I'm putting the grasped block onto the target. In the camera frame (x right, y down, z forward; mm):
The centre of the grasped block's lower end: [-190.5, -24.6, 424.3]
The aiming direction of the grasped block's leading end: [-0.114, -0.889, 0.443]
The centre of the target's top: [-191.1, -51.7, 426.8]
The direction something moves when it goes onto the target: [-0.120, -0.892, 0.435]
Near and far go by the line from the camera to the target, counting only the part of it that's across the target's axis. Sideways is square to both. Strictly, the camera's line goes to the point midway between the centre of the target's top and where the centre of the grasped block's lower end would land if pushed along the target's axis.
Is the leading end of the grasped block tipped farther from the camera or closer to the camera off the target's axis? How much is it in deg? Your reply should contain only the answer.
farther, 0.4 degrees

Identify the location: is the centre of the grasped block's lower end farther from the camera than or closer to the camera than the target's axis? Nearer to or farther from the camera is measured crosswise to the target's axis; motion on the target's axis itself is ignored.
farther

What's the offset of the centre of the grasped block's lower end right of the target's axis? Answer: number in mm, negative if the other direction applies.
+1.7
